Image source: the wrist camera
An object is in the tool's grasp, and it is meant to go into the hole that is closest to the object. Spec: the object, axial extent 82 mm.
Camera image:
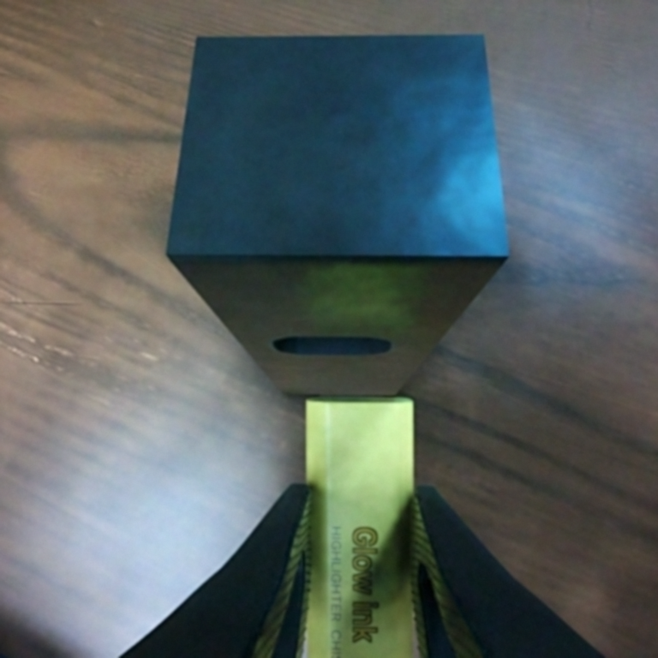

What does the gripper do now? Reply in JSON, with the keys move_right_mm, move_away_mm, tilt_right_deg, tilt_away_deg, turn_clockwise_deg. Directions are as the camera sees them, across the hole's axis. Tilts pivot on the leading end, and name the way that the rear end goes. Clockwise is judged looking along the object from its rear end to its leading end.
{"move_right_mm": -6.2, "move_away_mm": -6.1, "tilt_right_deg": 0, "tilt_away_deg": -13, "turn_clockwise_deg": 0}
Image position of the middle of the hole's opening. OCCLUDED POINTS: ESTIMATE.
(332, 346)
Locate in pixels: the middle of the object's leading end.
(359, 399)
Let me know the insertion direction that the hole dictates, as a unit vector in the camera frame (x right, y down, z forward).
[0.02, -0.96, 0.29]
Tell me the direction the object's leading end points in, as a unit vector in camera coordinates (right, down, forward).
[0.00, -1.00, 0.07]
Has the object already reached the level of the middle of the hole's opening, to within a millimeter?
No
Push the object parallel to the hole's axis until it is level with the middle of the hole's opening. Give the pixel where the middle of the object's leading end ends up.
(359, 353)
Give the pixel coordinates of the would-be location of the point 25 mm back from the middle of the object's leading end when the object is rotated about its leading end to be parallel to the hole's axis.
(359, 517)
